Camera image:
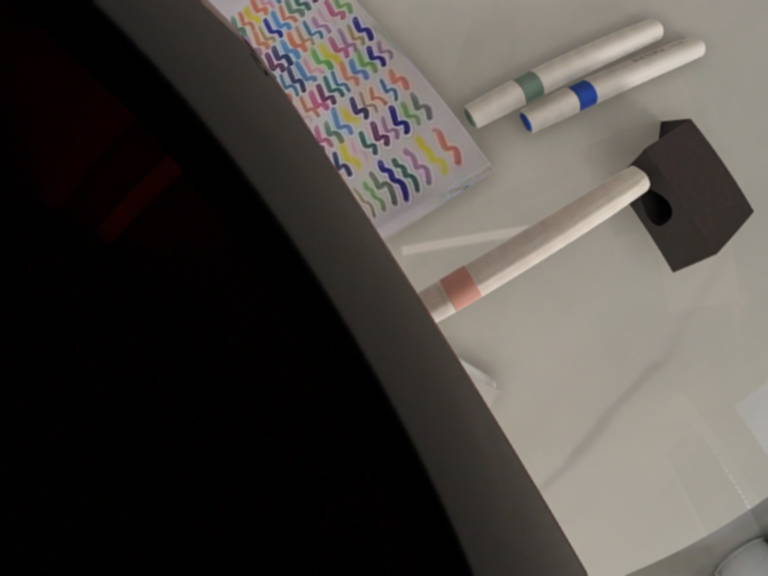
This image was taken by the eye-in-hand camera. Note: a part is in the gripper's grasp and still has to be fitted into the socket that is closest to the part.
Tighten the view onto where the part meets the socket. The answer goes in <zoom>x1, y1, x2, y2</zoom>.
<zoom>530, 50, 710, 230</zoom>
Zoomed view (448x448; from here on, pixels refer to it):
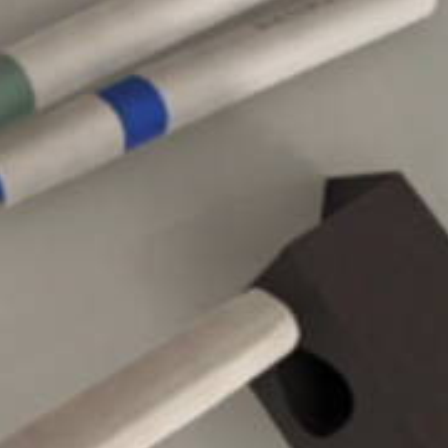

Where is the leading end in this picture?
x=276, y=319

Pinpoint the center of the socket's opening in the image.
x=313, y=392

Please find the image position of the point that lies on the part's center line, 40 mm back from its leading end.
x=99, y=431

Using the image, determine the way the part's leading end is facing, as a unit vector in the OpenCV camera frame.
[0.85, -0.50, -0.16]

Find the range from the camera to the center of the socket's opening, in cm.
19.0 cm

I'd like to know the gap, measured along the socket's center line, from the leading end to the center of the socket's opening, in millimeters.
10.9 mm

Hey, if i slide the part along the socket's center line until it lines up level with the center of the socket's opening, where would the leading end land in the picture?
x=310, y=295

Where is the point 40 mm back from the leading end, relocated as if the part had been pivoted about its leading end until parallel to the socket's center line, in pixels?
x=120, y=427

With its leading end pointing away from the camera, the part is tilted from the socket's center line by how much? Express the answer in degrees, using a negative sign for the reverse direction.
-11

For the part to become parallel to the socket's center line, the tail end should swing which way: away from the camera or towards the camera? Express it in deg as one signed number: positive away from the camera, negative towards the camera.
-11

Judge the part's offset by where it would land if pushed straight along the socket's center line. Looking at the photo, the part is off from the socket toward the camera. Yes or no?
Yes

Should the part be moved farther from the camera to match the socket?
Yes
